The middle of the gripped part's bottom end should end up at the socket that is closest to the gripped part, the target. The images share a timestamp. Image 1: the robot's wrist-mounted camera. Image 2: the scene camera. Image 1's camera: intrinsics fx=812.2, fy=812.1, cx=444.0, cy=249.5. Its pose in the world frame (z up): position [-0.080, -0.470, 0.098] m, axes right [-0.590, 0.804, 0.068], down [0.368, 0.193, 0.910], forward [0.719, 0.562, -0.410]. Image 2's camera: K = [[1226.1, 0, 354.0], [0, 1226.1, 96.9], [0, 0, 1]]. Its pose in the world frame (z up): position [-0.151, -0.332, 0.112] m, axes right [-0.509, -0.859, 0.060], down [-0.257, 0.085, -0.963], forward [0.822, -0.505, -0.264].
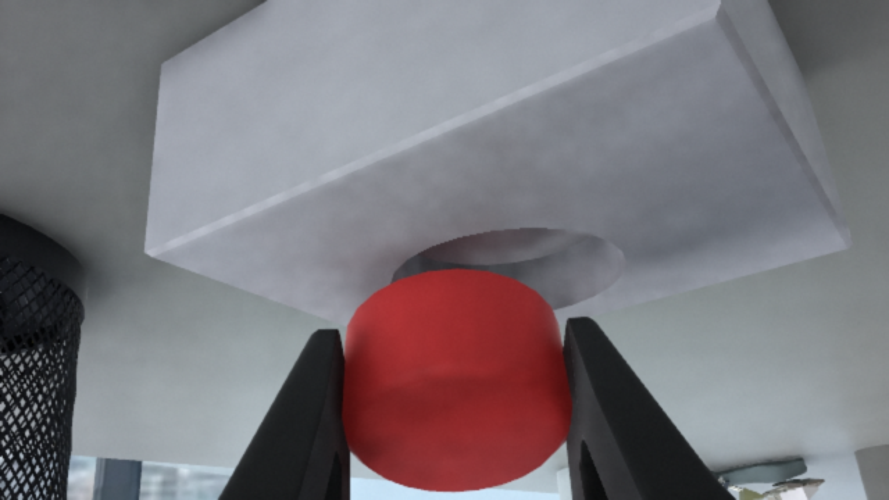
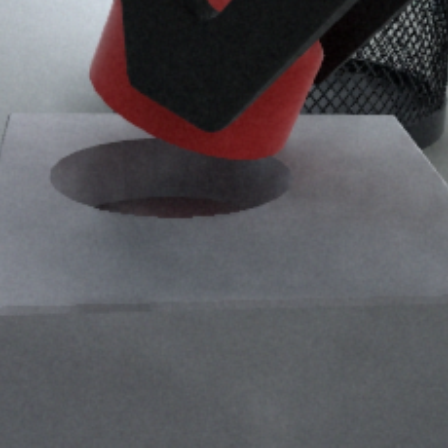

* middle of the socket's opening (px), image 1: (507, 279)
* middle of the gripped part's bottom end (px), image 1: (452, 342)
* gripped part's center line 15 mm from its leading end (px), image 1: (458, 434)
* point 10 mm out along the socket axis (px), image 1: (514, 346)
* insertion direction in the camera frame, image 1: [-0.07, -0.91, 0.41]
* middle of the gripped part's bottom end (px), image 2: (190, 101)
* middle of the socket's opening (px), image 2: (172, 173)
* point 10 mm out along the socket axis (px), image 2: (174, 105)
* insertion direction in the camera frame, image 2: [-0.06, 0.96, 0.26]
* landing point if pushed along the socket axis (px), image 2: (189, 154)
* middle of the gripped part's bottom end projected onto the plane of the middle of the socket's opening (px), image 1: (448, 289)
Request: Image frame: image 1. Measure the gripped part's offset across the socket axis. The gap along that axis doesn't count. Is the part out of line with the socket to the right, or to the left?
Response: left
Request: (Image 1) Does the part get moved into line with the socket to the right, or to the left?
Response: right
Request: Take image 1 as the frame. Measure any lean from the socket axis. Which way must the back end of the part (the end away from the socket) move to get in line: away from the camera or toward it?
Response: Away from the camera
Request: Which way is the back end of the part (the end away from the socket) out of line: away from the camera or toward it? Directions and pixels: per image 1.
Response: Toward it
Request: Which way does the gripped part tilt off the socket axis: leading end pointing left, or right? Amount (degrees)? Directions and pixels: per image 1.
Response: 0°
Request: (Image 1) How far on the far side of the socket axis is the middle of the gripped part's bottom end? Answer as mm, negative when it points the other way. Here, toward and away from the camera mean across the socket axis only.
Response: +1.8
